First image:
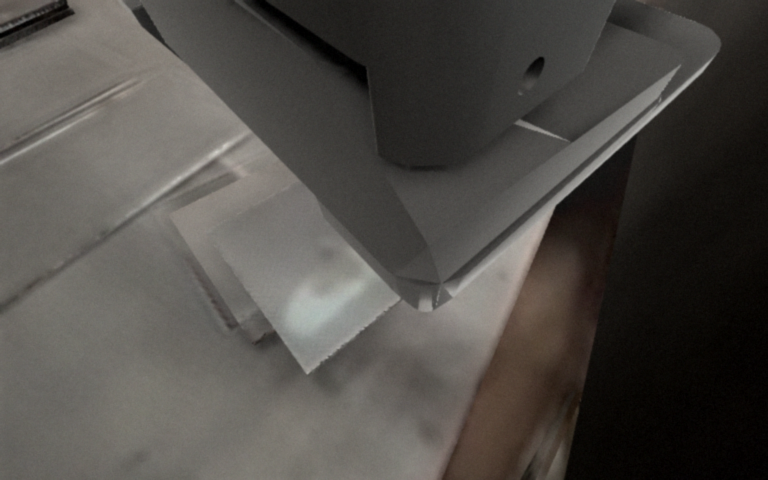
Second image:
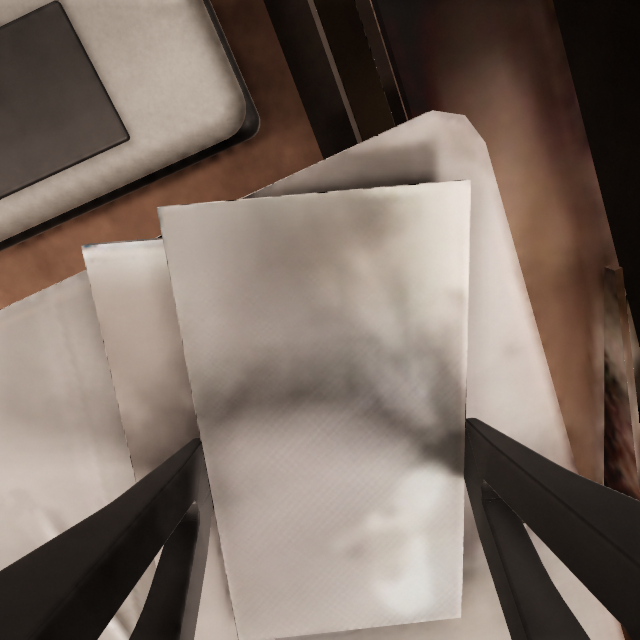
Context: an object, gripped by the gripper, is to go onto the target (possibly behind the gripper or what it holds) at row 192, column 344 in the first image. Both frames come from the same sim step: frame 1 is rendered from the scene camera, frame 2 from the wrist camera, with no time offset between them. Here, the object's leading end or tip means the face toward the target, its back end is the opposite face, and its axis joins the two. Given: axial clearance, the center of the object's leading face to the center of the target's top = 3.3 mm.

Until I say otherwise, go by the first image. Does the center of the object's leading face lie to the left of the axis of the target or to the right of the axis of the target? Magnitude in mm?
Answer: right, 17.6 mm
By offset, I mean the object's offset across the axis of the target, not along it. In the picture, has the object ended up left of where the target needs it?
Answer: No
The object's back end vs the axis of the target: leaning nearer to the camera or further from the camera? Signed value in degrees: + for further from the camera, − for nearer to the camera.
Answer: 0.6
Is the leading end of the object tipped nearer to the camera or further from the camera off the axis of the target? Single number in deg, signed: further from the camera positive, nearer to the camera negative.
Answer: -0.6
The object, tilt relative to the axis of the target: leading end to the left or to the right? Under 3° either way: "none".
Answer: none
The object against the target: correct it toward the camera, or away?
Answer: away
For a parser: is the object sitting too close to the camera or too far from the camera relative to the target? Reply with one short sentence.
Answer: It is too close to the camera.
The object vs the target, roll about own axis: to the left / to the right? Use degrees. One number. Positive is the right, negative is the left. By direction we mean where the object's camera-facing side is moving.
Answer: 0.6
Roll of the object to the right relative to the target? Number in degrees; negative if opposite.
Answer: 0.6
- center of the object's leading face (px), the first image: [389, 208]
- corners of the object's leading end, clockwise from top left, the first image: [207, 235], [438, 108], [544, 184], [308, 376]
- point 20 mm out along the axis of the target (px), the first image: [343, 154]
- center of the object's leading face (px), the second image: [335, 441]
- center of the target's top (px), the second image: [259, 467]
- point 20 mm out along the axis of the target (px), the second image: [255, 526]
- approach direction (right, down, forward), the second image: [-0.07, -0.32, 0.95]
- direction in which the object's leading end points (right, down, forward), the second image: [-0.06, -0.32, 0.94]
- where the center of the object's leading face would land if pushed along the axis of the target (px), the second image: [333, 434]
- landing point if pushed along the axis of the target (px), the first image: [389, 213]
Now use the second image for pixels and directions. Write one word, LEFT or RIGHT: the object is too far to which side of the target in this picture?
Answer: RIGHT
